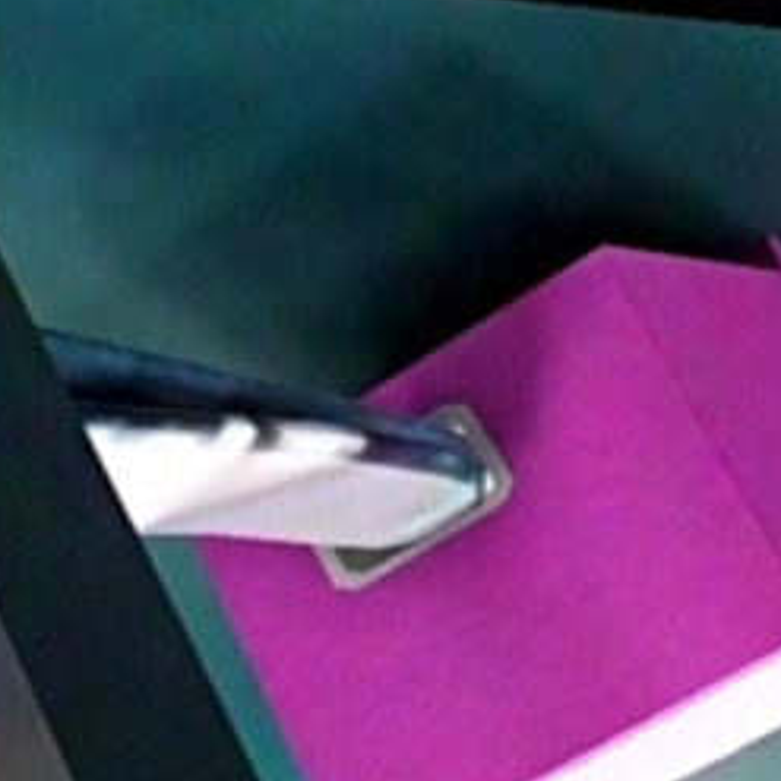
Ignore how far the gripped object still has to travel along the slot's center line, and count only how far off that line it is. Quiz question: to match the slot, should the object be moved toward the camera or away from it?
Away from it
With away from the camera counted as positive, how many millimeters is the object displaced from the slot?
-4.3 mm
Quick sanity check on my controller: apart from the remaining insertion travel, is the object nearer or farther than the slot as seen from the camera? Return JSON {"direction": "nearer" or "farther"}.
{"direction": "nearer"}
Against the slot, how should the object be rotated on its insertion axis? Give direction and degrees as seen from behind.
Clockwise 3°
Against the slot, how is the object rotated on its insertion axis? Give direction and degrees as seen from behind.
Anticlockwise 3°
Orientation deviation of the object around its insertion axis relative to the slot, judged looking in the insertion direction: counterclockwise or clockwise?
counterclockwise
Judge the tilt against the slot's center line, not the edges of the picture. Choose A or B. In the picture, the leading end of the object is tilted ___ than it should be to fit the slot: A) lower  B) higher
A
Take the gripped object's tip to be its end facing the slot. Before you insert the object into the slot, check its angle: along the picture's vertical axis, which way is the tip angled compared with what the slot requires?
Down
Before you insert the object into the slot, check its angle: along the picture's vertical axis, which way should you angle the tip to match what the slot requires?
Up
